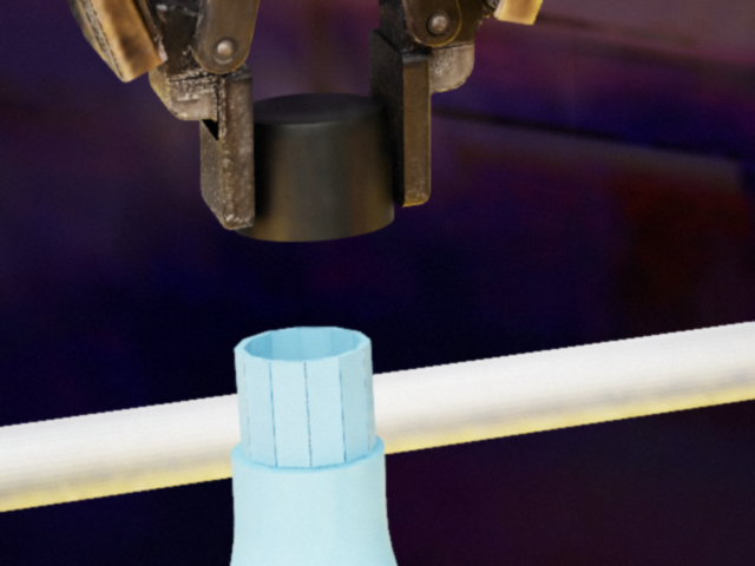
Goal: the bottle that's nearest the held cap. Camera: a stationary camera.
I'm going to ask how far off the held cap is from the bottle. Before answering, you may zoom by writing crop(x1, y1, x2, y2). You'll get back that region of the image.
crop(60, 80, 520, 540)
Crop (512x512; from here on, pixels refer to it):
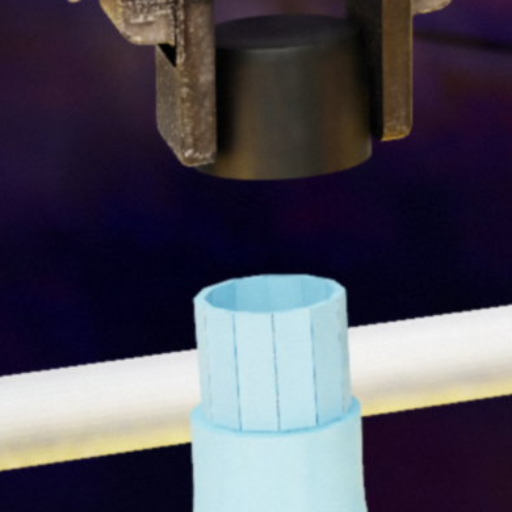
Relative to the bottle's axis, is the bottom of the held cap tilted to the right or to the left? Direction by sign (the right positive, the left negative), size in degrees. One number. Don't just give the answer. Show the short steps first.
Bottom at (282, 158)
20 mm back along its center line: (275, 65)
If it were straight, that would be at (276, 64)
The difference has a component of 1.0 px to the left
At about 4.82 px/mm, that's 1.0 / 4.82 = 0.2 mm
Its back end leans asin(0.2 / 20) = 1° that way, so its bottom points to the right
So: 1
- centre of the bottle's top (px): (269, 293)
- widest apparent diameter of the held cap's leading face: 178 px
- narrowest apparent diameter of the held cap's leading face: 40 px
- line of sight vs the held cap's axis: 77°
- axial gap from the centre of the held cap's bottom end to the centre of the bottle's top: 28.8 mm
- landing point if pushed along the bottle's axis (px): (290, 291)
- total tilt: 1°
